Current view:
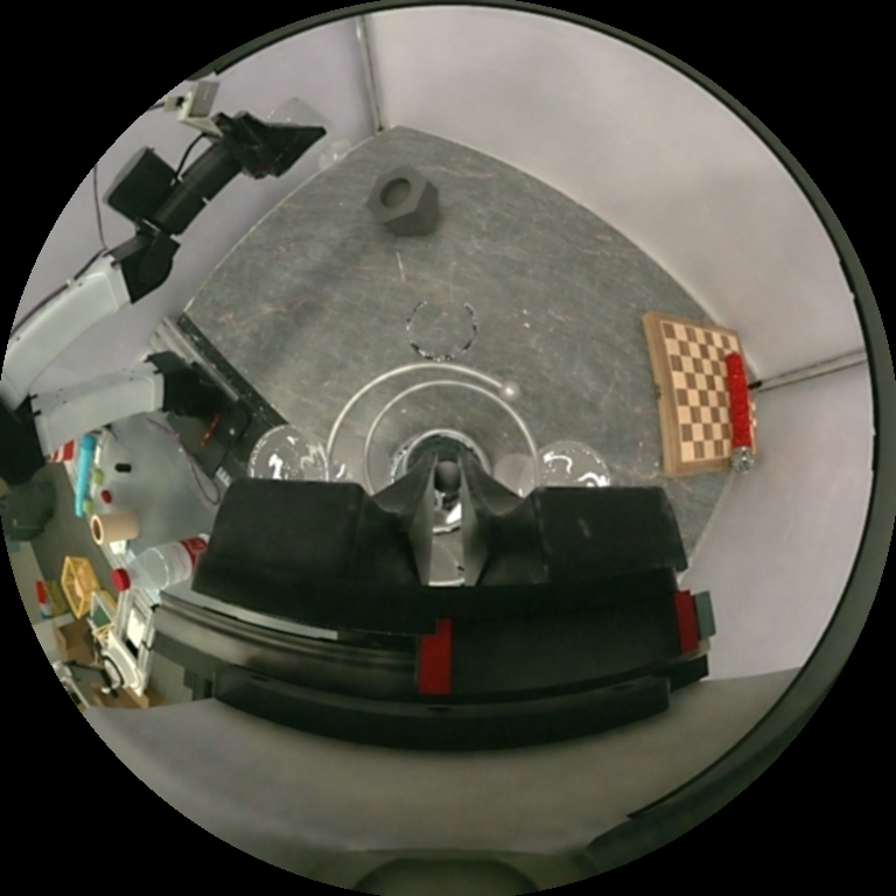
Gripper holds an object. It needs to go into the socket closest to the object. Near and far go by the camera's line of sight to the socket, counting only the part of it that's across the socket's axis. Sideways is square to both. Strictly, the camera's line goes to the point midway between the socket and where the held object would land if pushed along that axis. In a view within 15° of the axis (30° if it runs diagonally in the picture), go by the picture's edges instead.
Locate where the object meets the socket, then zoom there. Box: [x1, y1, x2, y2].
[240, 80, 410, 250]
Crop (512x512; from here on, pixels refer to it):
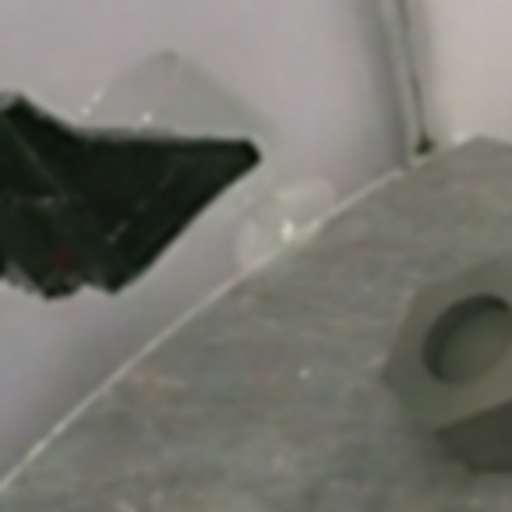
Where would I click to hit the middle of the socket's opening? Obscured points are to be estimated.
(467, 338)
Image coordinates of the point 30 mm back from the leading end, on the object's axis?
(247, 195)
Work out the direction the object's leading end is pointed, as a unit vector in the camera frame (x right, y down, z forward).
[0.34, -0.19, 0.92]
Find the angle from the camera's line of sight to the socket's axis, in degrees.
43°
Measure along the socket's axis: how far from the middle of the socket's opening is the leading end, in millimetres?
Hard to tell from this far: roughly 82 to 140 mm. A closer look would settle it.
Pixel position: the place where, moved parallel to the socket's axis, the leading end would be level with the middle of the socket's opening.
(431, 319)
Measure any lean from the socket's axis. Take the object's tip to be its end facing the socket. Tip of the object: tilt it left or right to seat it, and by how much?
Right by 5°
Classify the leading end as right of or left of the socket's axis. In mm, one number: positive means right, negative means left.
-3
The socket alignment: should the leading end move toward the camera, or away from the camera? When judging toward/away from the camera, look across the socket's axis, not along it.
Toward
